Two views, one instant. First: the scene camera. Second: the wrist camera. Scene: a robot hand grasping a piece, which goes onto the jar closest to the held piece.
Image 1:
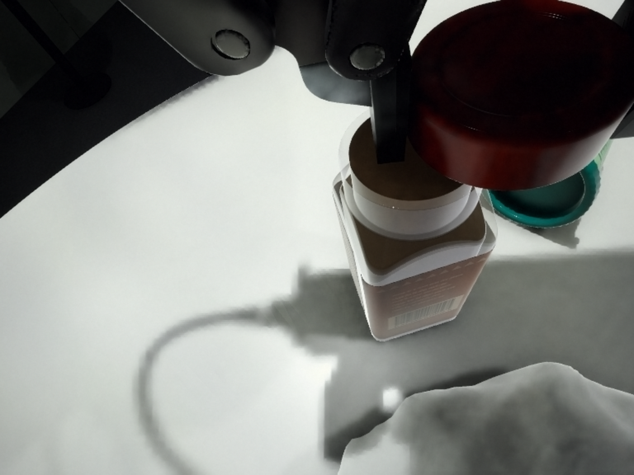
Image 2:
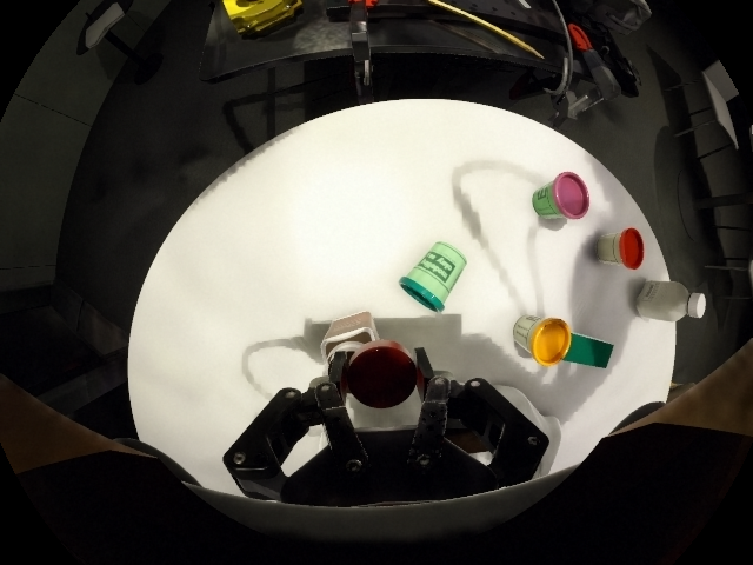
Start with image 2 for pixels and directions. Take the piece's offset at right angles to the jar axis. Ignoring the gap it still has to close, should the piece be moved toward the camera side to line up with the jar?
No
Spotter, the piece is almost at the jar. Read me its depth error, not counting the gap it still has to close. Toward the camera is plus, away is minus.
+4.1 mm
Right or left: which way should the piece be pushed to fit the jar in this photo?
It should be pushed to the left.
